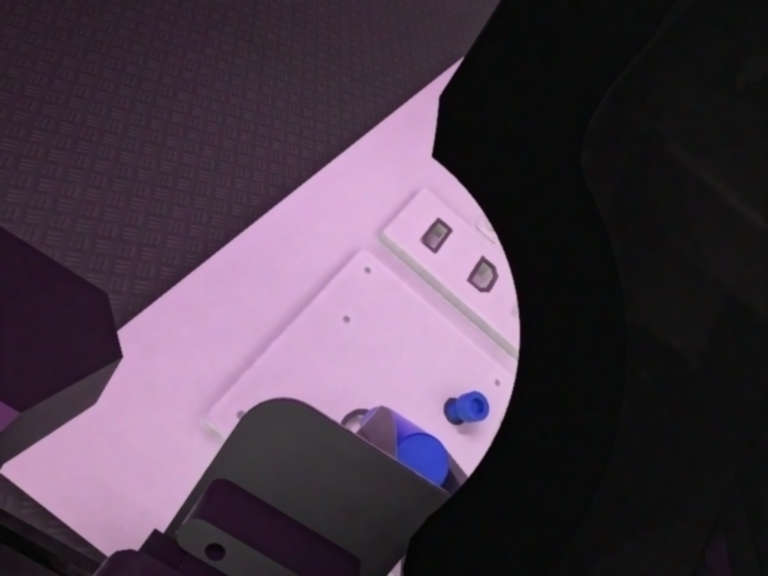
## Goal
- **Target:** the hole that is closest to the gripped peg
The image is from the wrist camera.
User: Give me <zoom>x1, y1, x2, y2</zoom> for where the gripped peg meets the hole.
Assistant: <zoom>320, 340, 540, 560</zoom>
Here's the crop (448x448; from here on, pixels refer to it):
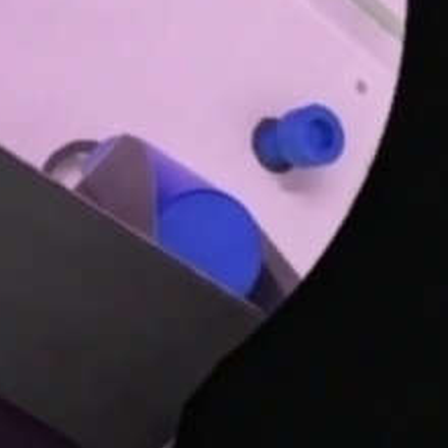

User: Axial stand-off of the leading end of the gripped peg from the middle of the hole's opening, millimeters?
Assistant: 23 mm

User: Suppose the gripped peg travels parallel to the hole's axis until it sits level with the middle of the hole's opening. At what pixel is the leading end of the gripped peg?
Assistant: (80, 189)

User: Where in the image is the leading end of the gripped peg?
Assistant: (123, 179)

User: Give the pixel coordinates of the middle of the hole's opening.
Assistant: (85, 195)

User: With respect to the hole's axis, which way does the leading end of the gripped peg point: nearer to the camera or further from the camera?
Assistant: further

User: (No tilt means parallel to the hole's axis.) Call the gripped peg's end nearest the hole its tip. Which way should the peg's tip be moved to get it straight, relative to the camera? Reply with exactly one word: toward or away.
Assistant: toward

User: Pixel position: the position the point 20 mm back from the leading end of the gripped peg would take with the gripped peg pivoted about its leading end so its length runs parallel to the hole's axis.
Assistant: (169, 167)

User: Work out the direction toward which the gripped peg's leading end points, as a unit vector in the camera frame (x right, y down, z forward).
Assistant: [-0.21, 0.15, 0.97]

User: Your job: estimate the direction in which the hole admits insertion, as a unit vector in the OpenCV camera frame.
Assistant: [-0.39, 0.39, 0.83]

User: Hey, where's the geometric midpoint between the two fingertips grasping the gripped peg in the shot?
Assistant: (154, 192)

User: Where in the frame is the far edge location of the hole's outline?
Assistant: (122, 186)

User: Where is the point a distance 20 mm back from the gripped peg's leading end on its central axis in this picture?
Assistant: (147, 203)

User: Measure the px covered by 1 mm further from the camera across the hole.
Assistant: 4.5

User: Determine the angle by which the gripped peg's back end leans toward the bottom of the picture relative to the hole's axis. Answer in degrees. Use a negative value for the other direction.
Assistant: 13.1

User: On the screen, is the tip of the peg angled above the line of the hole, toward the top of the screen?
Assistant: Yes

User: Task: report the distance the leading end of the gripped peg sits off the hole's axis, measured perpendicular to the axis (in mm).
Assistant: 2
